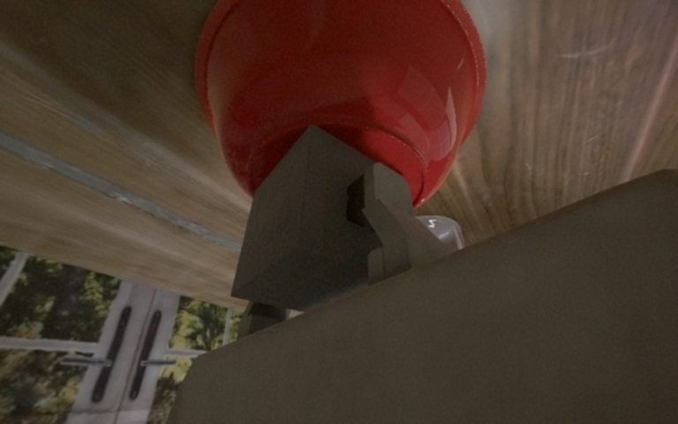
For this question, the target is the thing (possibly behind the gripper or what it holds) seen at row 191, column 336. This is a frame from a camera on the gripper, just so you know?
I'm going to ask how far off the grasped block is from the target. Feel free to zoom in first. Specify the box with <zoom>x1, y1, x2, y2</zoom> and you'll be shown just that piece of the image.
<zoom>160, 30, 500, 370</zoom>
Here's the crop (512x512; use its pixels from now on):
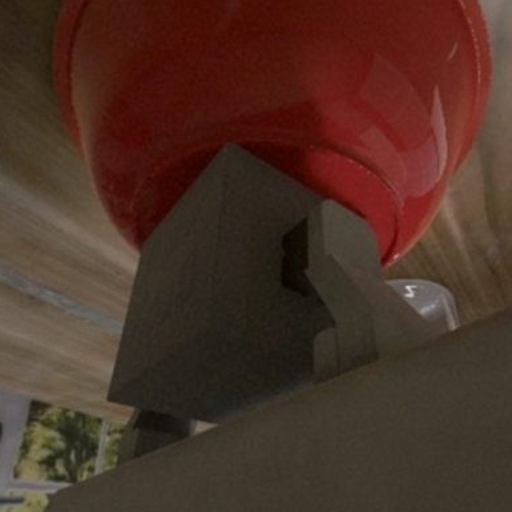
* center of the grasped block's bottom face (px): (253,234)
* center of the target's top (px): (266,243)
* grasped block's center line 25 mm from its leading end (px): (250,301)
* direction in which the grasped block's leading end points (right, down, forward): [0.01, -0.82, 0.57]
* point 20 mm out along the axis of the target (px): (264,294)
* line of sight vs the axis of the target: 54°
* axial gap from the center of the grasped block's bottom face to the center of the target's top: 2.5 mm
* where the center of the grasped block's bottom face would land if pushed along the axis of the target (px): (253,228)
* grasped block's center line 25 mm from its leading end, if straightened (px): (249,303)

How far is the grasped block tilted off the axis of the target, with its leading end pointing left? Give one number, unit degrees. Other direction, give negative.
1

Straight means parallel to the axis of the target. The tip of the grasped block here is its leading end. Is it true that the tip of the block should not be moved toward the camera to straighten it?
No

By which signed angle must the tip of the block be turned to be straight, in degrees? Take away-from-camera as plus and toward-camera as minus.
-3°

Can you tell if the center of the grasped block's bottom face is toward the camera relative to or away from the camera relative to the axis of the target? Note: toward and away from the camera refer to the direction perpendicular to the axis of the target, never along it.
toward

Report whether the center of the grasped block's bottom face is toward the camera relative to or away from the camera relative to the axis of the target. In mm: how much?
toward, 7.7 mm

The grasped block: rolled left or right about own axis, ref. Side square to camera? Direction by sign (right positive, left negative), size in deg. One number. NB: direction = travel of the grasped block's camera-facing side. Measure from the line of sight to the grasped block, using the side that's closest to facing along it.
34
